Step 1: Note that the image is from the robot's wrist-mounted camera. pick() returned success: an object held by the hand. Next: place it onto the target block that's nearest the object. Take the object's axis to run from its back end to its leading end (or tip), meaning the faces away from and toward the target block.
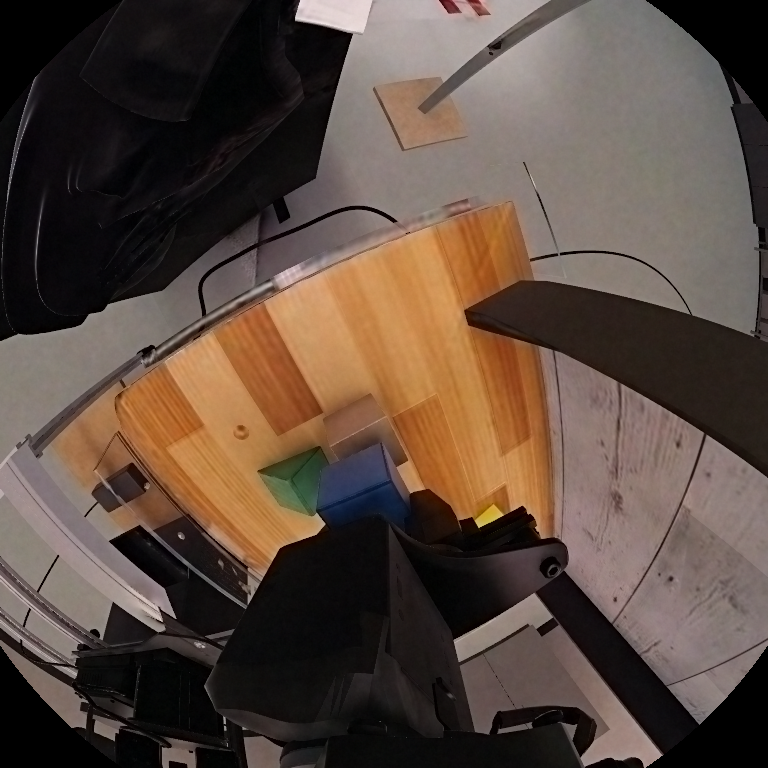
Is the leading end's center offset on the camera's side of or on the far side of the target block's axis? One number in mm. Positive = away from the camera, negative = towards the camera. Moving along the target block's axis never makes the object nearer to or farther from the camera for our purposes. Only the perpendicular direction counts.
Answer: 15.1
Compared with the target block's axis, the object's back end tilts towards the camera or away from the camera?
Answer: Towards
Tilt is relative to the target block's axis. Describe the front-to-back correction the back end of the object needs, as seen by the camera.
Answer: Leaning away from the camera
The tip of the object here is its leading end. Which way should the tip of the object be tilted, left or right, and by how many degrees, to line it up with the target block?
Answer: Left, 9 degrees
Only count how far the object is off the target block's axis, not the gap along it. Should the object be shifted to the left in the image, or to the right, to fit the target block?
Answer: It should be shifted to the right.
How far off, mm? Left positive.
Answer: 5.6 mm
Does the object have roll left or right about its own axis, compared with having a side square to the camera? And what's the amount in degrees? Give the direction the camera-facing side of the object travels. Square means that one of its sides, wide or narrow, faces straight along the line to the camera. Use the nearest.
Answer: Left, 18°
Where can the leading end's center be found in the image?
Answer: (381, 505)
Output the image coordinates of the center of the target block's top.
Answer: (371, 454)
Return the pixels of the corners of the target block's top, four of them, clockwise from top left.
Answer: (328, 446), (387, 415), (410, 461), (357, 489)
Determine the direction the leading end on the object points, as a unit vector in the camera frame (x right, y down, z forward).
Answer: [-0.11, -0.29, 0.95]
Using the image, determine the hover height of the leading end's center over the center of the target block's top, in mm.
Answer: 18.3 mm
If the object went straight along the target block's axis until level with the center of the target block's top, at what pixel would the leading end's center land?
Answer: (371, 481)
